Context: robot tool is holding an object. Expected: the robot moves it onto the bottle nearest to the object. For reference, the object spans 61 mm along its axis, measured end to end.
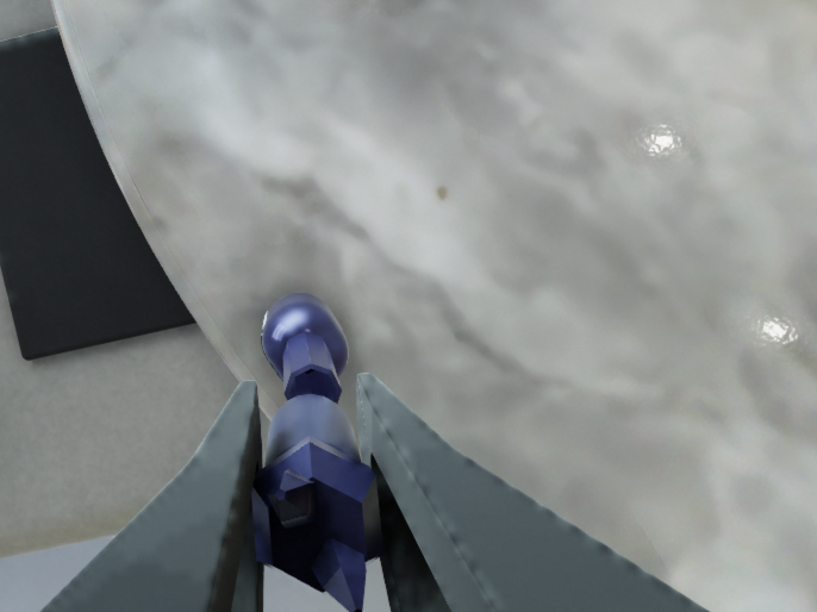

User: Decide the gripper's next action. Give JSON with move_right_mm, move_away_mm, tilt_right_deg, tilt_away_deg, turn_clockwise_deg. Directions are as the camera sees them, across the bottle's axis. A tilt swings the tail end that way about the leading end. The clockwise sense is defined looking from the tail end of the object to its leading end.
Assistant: {"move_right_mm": 2.0, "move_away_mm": -3.7, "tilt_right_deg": 0, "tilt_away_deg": 9, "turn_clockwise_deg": 0}
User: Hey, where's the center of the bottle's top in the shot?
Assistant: [312, 391]
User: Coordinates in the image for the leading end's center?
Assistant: [310, 437]
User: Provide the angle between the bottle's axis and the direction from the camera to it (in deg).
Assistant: 19.3°
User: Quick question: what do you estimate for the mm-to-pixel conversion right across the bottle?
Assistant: 3.6
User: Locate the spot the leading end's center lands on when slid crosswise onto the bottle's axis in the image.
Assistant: [317, 421]
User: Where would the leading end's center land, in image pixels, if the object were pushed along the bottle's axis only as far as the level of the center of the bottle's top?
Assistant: [307, 405]
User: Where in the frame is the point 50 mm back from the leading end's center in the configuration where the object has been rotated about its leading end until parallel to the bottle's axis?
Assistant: [325, 574]
